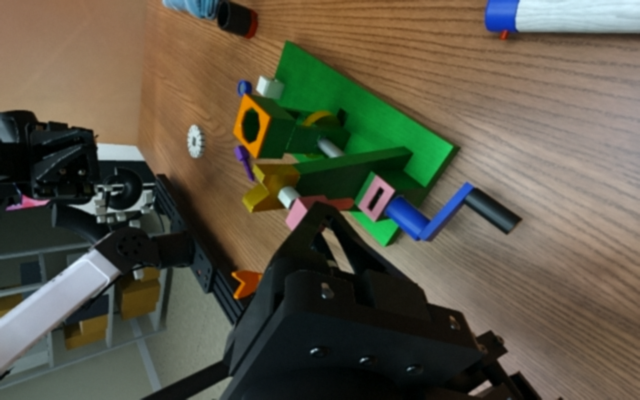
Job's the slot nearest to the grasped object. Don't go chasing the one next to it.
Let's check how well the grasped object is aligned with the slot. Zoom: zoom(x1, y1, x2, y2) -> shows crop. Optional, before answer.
zoom(270, 140, 420, 290)
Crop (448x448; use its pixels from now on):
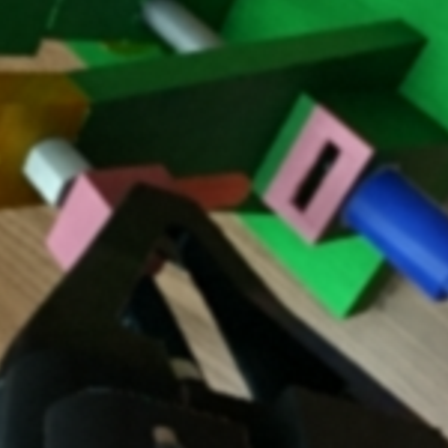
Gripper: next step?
Twist the grasped object 3.1° counterclockwise, as seen from its back end. Move the grasped object 5 mm up in the image and 3 mm away from the camera. Then push it straight in.
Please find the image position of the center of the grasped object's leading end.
(232,210)
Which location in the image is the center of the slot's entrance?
(314,176)
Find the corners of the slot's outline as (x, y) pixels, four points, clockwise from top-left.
(326,137), (341,150), (302,213), (288,200)
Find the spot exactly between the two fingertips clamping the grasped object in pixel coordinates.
(138,231)
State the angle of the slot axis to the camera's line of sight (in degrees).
35.7°
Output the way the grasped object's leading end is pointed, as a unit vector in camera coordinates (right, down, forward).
[0.73, -0.07, 0.68]
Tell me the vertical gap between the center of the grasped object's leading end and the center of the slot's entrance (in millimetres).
37 mm
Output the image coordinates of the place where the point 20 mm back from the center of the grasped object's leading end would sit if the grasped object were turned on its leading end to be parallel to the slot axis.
(171,219)
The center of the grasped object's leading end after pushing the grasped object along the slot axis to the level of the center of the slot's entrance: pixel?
(326,195)
